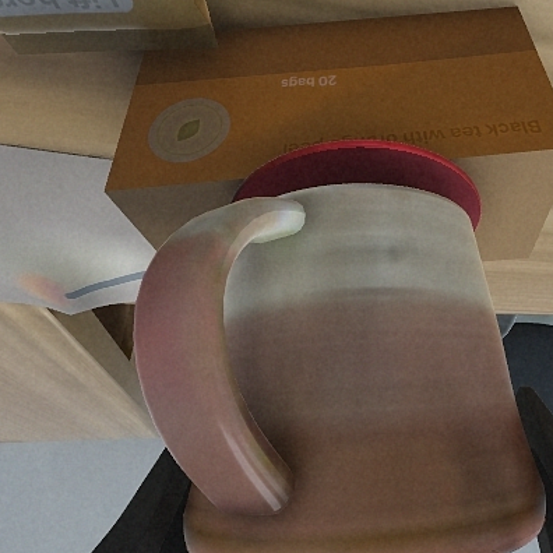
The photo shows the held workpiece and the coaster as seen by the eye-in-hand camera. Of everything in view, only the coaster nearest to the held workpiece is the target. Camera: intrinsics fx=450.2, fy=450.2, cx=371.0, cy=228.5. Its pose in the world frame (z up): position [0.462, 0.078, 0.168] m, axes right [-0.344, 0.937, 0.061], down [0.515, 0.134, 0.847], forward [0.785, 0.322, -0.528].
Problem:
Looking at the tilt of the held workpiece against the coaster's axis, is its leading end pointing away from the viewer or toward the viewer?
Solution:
toward
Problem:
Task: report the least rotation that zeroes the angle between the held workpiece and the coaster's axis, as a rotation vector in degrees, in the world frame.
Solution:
[3, -8, 0]
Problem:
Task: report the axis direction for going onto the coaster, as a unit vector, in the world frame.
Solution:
[0.00, 0.00, -1.00]
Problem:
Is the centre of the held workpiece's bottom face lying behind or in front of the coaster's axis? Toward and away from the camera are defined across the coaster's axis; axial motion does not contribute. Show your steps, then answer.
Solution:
Leading end at (354, 234), coaster at (357, 230)
Gap along the axis ≈ 10.6 mm
Pushed straight on, it lands at (353, 207)
Its miss has a component of 23.1 px toward the viewer
Scale that way ≈ 1.55 px/mm
Offset = 23.1 / 1.55 = 14.9 mm
So: in front
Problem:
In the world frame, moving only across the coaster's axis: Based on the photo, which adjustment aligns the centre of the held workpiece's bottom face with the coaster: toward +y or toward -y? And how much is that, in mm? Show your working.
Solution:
Move to the right ≈ 0.9 mm, along [-0.34, 0.94, 0.00]
Move away from the viewer ≈ 14.9 mm, along [0.94, 0.34, 0.00]
y: 0.9 × 0.94 + 14.9 × 0.34 = 5.9 mm
So: +y, 5.9 mm
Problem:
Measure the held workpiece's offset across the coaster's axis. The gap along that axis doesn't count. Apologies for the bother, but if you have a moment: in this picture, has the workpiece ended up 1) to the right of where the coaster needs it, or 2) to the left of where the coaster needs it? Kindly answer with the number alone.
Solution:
2
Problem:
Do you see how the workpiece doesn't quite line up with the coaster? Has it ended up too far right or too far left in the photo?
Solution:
It's ended up too far left.
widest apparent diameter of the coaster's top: 253 px
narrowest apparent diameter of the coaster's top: 137 px
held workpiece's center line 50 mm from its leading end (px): (362, 397)
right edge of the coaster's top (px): (480, 224)
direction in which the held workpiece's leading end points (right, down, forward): [-0.06, -0.92, 0.39]
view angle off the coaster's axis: 58 degrees
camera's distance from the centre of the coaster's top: 16.5 cm
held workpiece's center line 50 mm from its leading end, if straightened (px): (362, 393)
